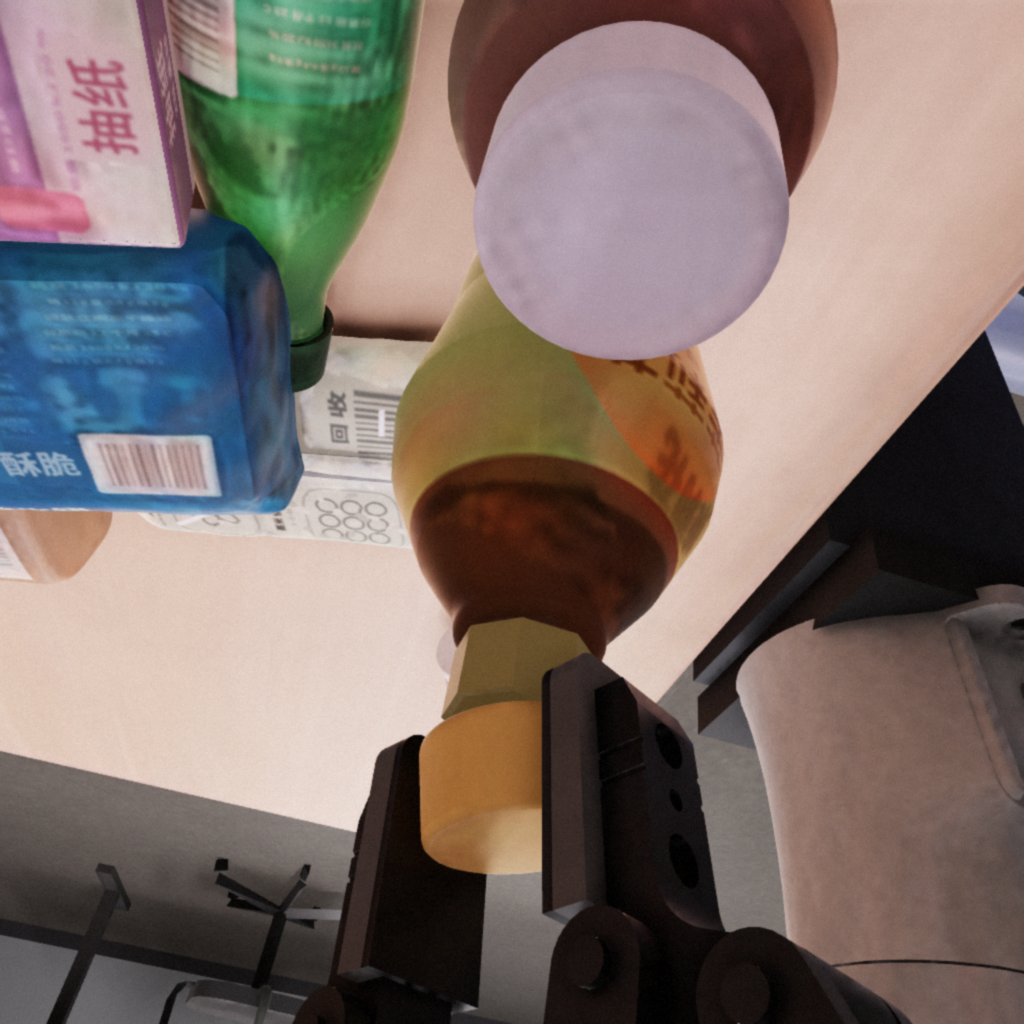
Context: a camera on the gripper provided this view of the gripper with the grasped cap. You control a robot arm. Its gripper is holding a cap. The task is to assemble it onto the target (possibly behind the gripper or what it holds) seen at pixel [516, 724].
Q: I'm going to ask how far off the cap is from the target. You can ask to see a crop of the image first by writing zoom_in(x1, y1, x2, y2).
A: zoom_in(350, 640, 620, 910)
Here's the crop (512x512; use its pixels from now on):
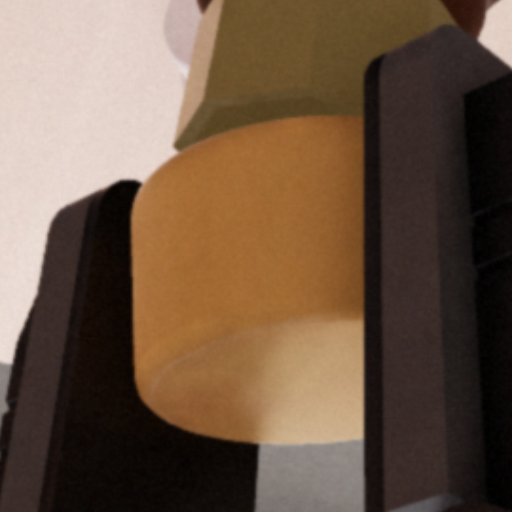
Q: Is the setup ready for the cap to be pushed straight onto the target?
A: Not yet. Tilt the cap's rear end 11.7 degrees left, pivoting on its leading end. Then slide it straight on.
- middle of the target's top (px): (315,161)
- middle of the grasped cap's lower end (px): (311,195)
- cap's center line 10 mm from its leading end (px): (319,309)
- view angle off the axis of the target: 63.6 degrees
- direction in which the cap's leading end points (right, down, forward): [-0.07, -0.75, 0.66]
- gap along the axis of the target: 3 mm
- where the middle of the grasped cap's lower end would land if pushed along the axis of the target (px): (316,159)
